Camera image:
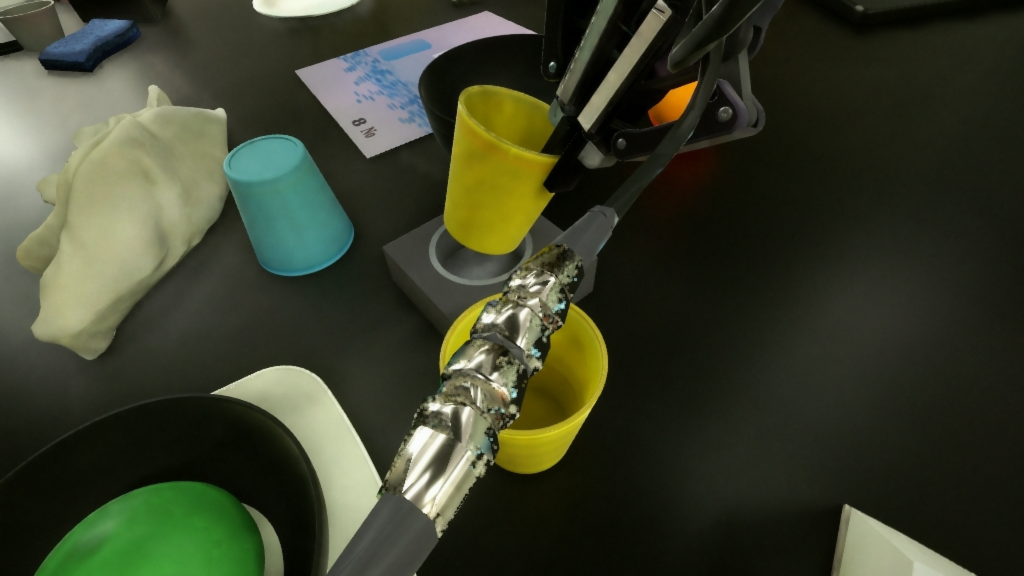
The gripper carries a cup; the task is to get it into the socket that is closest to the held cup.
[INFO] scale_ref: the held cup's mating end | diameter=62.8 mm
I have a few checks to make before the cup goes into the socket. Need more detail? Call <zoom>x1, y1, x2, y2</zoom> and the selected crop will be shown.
<zoom>280, 50, 530, 300</zoom>
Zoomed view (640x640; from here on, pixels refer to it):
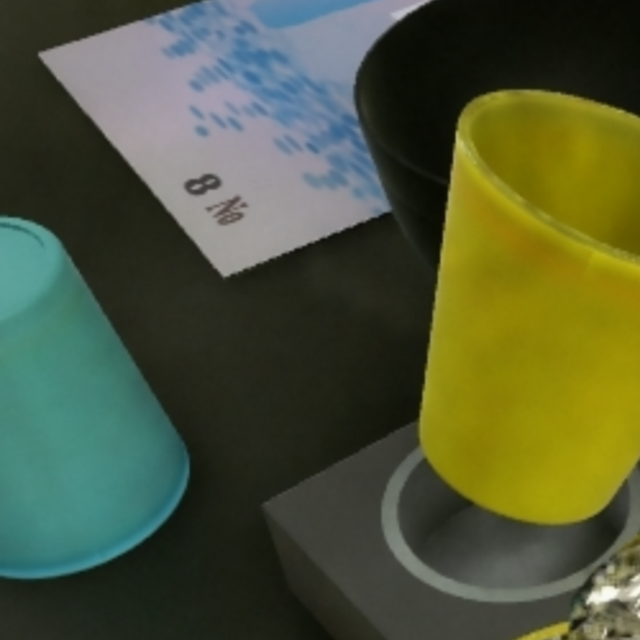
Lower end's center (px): [517, 458]
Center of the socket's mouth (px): [513, 500]
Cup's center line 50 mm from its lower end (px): [578, 299]
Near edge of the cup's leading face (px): [528, 525]
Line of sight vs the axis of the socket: 45°
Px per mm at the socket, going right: 3.7
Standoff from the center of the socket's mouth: 11.0 mm
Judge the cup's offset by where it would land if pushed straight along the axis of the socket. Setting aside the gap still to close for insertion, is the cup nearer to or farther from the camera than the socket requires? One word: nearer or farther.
farther
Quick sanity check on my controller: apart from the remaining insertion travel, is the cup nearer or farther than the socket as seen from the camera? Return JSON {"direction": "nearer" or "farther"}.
{"direction": "farther"}
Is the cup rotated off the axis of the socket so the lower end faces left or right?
Left
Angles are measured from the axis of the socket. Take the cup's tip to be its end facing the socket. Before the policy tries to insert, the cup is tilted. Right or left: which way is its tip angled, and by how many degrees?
Left, 22 degrees
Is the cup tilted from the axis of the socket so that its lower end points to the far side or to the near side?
Near side
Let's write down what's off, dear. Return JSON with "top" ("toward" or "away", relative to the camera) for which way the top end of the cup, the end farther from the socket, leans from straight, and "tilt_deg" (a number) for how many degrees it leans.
{"top": "away", "tilt_deg": 5}
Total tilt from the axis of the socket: 23°
